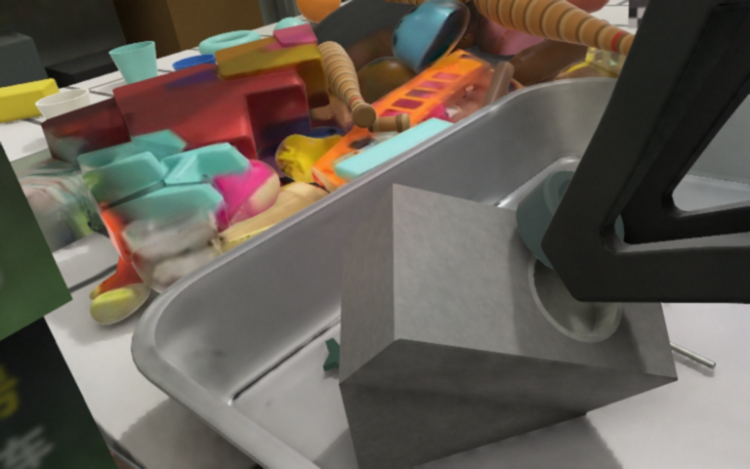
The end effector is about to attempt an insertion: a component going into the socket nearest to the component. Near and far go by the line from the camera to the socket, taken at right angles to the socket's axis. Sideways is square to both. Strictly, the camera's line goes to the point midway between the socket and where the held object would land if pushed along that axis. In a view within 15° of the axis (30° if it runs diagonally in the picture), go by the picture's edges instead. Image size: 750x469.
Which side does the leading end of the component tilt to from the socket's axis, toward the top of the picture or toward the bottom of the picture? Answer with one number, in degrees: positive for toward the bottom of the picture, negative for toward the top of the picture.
3

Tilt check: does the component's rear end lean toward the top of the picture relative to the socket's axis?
Yes
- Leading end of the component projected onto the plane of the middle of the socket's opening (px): [546, 241]

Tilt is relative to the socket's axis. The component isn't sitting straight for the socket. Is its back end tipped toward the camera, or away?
Away

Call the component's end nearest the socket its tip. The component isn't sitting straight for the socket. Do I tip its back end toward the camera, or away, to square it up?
Toward
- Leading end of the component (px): [553, 235]
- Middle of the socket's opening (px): [576, 288]
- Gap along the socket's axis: 0.3 cm
